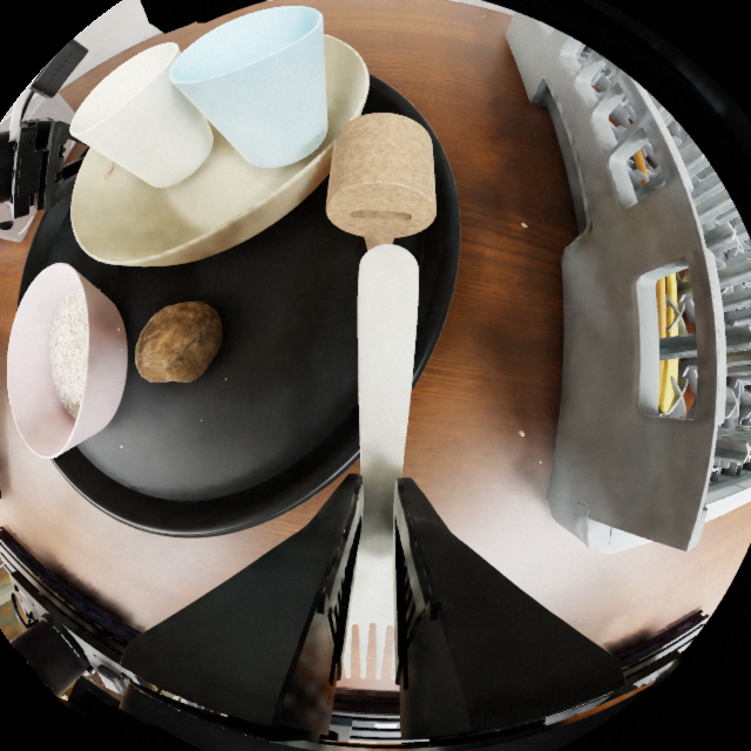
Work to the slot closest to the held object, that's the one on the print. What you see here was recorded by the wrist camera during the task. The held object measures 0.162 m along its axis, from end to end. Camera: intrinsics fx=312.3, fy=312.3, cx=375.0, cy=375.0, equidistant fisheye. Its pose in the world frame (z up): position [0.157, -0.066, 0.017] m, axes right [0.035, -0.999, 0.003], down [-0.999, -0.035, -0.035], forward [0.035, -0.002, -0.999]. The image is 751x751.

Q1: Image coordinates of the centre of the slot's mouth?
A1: (380, 214)

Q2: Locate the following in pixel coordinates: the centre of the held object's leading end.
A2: (389, 245)

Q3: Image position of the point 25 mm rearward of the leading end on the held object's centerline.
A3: (387, 302)

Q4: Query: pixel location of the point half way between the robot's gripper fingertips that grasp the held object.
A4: (379, 491)

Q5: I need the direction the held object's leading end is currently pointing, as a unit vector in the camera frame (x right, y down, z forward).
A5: [0.05, -0.98, 0.21]

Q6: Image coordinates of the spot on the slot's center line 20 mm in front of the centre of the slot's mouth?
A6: (379, 261)

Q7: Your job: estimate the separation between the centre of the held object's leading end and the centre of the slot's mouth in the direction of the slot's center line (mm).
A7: 10

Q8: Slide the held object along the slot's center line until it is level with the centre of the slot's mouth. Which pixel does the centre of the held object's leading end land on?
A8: (390, 222)

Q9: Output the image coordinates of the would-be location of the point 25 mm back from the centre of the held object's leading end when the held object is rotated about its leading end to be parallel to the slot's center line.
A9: (388, 306)

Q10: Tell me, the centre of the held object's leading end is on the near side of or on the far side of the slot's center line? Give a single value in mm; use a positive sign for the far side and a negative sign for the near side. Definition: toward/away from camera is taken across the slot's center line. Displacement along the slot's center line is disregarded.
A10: 6

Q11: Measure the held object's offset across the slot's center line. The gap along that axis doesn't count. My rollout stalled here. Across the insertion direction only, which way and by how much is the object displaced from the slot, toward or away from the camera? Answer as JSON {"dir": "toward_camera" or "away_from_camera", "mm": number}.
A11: {"dir": "away_from_camera", "mm": 6}

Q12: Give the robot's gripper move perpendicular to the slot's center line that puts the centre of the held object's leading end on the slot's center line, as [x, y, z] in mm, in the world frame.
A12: [0.0, 3.9, 5.9]

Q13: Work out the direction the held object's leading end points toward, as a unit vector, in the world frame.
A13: [0.98, -0.01, -0.18]

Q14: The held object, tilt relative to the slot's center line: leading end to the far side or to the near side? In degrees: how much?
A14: 10° to the far side

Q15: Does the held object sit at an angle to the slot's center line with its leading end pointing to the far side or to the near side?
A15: Far side

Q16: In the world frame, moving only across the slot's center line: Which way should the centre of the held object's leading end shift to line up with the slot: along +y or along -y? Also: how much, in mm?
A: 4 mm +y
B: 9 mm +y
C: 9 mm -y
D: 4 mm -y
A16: A
